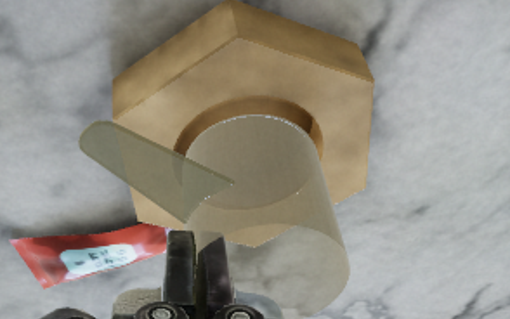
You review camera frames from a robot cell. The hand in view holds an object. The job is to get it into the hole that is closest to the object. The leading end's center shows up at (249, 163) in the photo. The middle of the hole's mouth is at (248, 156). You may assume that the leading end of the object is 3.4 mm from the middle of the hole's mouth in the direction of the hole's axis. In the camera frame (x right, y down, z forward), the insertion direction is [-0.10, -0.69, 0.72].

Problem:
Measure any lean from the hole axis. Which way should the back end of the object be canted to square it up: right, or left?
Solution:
It should be canted right.
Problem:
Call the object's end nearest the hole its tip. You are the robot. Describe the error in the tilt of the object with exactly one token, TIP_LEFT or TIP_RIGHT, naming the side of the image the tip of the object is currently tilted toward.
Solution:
TIP_RIGHT
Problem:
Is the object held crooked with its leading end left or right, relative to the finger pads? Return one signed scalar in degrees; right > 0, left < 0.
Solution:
-3
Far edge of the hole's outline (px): (259, 207)
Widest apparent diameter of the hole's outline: 153 px
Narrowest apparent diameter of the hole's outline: 112 px
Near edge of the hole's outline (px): (235, 97)
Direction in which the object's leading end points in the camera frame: [-0.05, -0.69, 0.72]
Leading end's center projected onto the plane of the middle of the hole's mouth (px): (248, 156)
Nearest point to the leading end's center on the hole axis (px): (249, 163)
